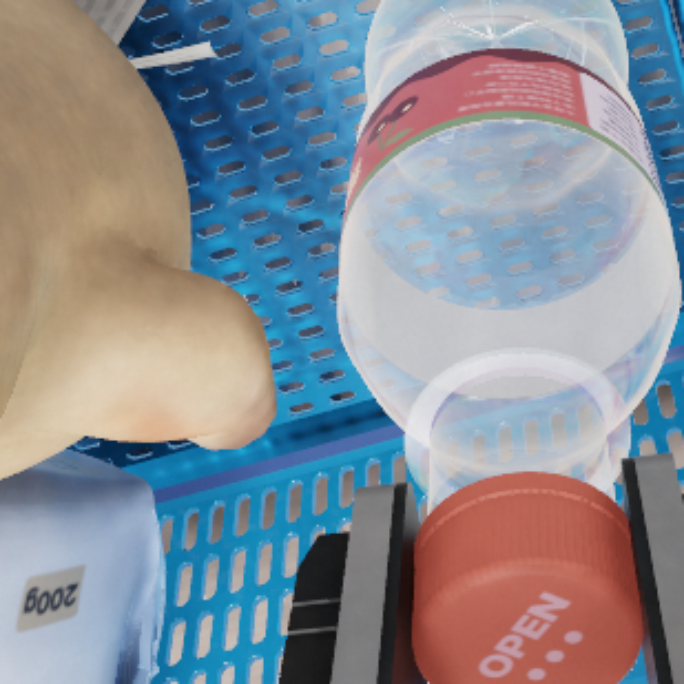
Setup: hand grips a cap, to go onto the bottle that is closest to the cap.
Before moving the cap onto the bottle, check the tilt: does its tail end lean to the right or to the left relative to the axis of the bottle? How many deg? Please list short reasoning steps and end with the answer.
Leading end at [525, 553]
10 mm back along its center line: [527, 615]
If it were straight, that would be at [528, 614]
The difference has a component of 0.9 px to the left
At about 8.1 px/mm, that's 0.9 / 8.1 = 0.1 mm
Its tail end leans asin(0.1 / 10) = 1° that way, so its leading end points to the right
Answer: left, 1 degree
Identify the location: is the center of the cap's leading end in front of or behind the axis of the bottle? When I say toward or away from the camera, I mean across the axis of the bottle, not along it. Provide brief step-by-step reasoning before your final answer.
Leading end at [525, 553], bottle at [518, 444]
Gap along the axis ≈ 16.9 mm
Pushed straight on, it lands at [519, 463]
Its miss has a component of 18.6 px away from the viewer
Scale that way ≈ 5.35 px/mm
Offset = 18.6 / 5.35 = 3.5 mm
Answer: behind
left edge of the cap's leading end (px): [413, 561]
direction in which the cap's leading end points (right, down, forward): [-0.08, -0.49, 0.87]
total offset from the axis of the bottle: 3.5 mm
